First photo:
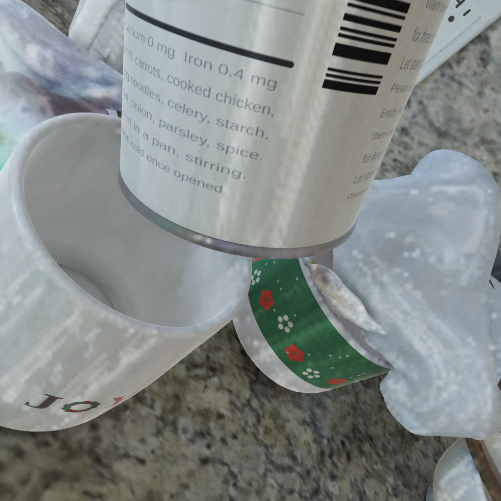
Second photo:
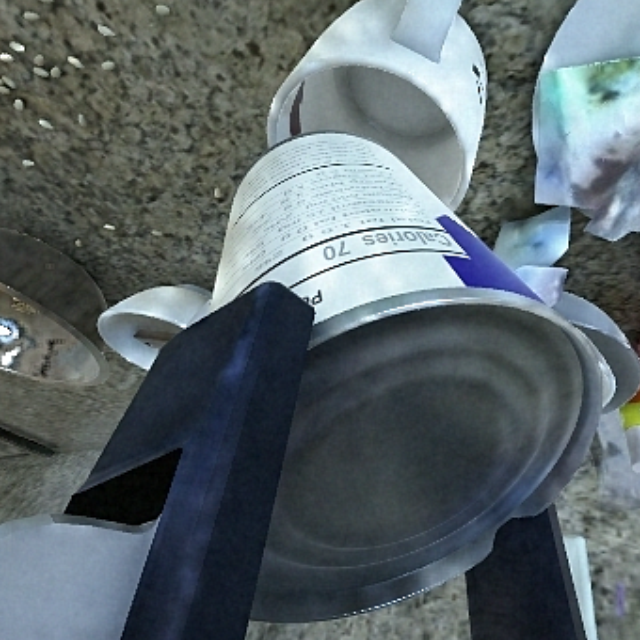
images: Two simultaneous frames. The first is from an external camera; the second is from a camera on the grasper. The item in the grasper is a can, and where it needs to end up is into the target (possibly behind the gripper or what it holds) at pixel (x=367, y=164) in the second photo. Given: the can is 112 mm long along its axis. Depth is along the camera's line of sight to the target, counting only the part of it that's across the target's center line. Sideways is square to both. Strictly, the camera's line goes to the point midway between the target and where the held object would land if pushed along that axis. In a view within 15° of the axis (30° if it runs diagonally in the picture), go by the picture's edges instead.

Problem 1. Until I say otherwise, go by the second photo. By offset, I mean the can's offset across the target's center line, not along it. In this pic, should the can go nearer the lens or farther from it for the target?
Nearer
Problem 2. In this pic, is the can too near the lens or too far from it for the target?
Too far
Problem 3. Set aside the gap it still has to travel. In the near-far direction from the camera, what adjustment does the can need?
Move it nearer the camera.
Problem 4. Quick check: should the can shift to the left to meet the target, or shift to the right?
It should shift to the right.
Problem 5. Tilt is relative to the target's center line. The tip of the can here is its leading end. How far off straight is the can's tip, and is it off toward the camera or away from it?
26.3°, away from the camera
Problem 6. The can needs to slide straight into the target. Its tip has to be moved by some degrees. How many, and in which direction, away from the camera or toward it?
26.3 degrees, toward the camera.
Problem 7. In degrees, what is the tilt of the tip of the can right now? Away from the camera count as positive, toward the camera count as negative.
+26.3°
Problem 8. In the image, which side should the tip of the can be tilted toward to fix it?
Right
